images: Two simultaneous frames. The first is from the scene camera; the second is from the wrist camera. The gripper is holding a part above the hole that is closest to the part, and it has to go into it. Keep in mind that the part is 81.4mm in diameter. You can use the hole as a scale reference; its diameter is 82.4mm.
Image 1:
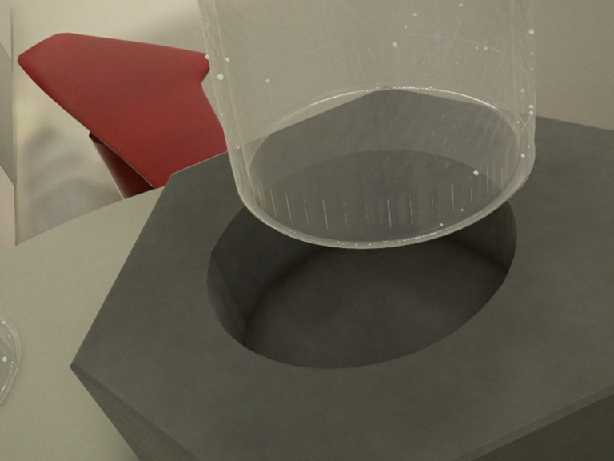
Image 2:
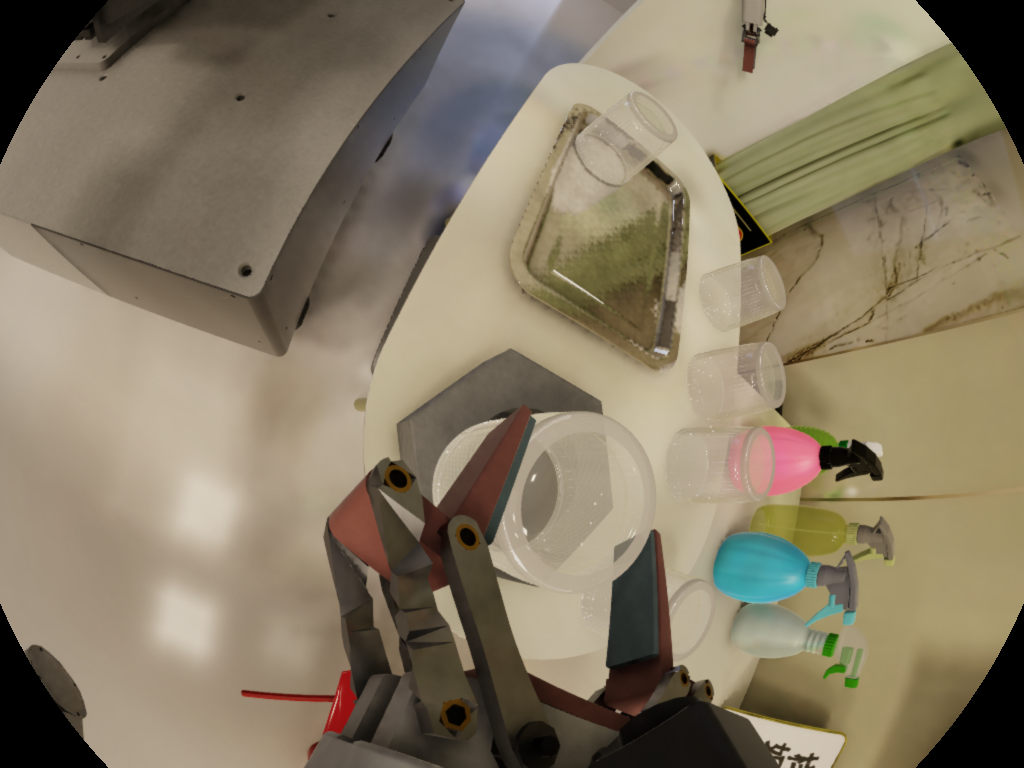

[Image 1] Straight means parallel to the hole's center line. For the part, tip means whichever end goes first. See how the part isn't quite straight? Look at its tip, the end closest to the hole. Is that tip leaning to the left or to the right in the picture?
Left
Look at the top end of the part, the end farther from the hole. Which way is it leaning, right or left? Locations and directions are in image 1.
Right
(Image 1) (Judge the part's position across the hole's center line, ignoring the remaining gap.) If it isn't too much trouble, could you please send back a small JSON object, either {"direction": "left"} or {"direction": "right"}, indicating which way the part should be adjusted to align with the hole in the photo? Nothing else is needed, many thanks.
{"direction": "left"}
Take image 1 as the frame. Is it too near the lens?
No
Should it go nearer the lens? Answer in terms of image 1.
Yes
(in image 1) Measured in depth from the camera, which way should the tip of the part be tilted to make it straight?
Away from the camera
